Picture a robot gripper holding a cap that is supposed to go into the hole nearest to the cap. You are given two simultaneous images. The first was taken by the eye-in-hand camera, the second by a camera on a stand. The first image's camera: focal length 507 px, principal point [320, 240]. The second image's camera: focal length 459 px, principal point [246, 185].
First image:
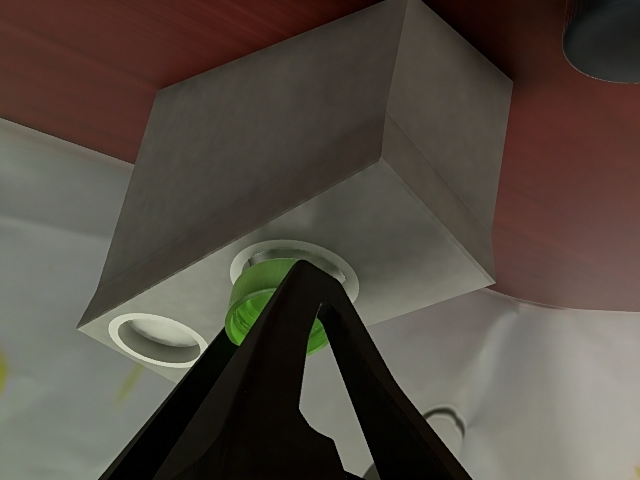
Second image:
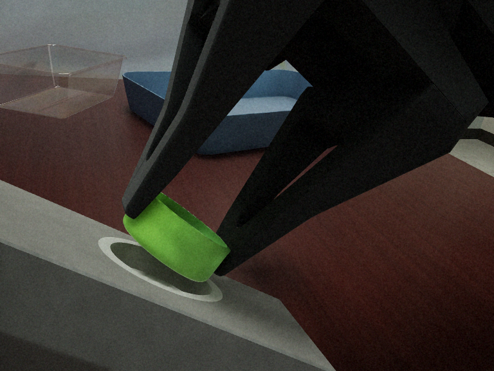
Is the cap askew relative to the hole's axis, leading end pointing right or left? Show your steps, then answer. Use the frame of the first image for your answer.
Leading end at [283, 293]
10 mm back along its center line: [282, 319]
If it were straight, that would be at [276, 321]
The difference has a component of 4.8 px right
At about 3.61 px/mm, that's 4.8 / 3.61 = 1.3 mm
Its tail end leans asin(1.3 / 10) = 7° that way, so its leading end points left
Final answer: Left
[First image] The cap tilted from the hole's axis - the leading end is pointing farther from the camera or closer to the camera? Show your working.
If it were straight, the cap would be seen about 55° from end-on
It's seen about 47° from end-on
Its tail end leans 55 - 47 = 8° closer to the camera, so its leading end points farther from the camera
Final answer: Farther
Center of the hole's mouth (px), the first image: [293, 283]
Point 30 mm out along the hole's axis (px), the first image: [272, 375]
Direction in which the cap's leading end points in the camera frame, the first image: [-0.02, -0.65, 0.76]
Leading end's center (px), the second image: [163, 251]
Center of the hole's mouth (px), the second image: [162, 267]
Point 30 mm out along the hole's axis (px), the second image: [207, 175]
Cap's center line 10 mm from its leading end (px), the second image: [184, 224]
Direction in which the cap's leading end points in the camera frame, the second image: [-0.61, 0.79, -0.03]
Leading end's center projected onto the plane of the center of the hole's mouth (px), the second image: [157, 264]
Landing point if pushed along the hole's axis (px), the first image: [286, 282]
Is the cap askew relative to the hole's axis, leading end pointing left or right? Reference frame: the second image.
Left
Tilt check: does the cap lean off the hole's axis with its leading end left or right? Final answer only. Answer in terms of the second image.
Left
